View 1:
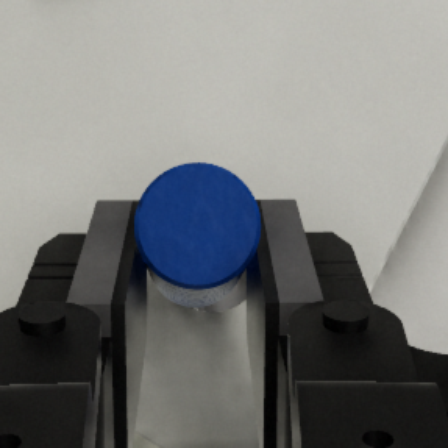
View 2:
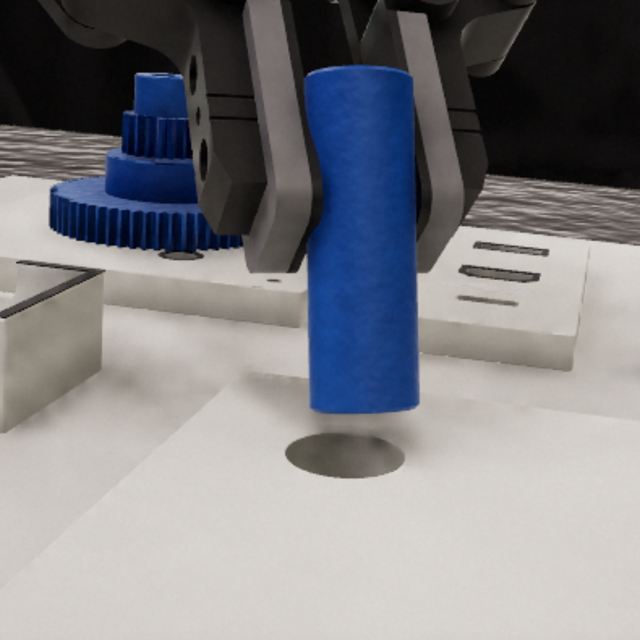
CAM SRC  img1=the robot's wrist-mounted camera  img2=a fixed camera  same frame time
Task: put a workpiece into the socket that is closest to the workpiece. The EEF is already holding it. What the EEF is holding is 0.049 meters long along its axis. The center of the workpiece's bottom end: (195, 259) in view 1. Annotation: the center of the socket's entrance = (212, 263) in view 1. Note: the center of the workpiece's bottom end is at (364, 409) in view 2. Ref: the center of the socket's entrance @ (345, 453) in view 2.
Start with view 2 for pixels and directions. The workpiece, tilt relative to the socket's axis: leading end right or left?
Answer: Right
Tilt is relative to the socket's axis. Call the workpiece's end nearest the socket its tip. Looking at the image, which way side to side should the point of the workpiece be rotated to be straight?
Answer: Left
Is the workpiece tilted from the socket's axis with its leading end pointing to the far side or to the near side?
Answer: Near side
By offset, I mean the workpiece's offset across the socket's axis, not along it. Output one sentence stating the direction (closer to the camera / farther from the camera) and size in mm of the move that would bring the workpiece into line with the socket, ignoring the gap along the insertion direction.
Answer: Move it 2.3 mm closer to the camera.
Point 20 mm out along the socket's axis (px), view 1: (213, 217)
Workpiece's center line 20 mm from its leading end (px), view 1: (196, 247)
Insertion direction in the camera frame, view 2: [-0.09, 0.98, 0.20]
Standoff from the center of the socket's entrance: 6.0 mm
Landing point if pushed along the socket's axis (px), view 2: (361, 448)
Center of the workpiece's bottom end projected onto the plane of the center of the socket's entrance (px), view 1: (195, 271)
